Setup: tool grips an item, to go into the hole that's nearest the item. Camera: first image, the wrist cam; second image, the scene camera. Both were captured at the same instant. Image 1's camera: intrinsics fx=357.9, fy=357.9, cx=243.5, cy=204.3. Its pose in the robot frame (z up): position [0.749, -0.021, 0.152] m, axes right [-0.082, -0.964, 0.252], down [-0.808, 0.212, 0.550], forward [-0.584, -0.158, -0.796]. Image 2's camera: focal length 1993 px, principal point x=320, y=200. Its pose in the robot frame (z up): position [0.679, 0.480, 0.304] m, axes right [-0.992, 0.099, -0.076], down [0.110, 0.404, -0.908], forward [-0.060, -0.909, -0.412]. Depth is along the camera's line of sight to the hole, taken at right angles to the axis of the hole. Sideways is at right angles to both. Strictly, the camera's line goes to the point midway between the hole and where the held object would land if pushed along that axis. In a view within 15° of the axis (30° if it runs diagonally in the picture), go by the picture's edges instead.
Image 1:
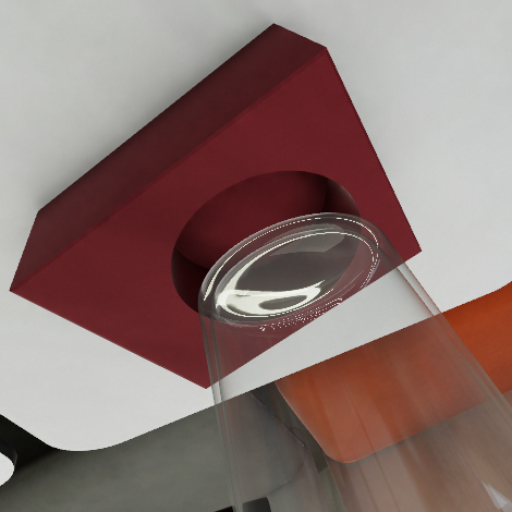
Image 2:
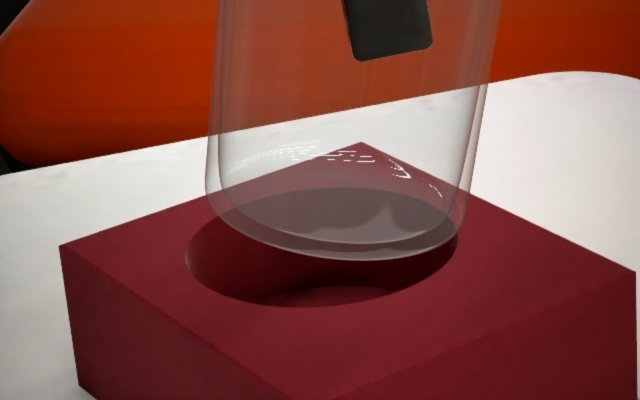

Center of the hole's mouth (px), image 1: x=270, y=257
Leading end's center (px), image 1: x=291, y=275
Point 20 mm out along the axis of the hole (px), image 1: x=287, y=294
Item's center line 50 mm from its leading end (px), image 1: x=347, y=409
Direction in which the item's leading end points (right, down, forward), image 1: [-0.26, -0.69, 0.68]
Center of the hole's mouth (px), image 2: x=321, y=243
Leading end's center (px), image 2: x=333, y=209
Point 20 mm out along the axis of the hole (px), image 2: x=316, y=182
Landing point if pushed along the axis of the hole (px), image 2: x=335, y=233
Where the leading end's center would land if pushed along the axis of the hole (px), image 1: x=284, y=262
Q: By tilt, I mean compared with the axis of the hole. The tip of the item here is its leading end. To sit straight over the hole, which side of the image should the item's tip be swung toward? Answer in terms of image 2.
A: Right
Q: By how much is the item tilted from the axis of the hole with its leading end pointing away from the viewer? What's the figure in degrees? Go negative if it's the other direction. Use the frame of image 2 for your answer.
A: 0
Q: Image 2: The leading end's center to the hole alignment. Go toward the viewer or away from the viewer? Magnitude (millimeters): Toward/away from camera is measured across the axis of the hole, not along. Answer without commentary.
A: Toward, 6.3 mm
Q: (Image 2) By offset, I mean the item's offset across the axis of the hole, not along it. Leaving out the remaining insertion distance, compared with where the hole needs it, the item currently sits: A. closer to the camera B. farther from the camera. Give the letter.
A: B
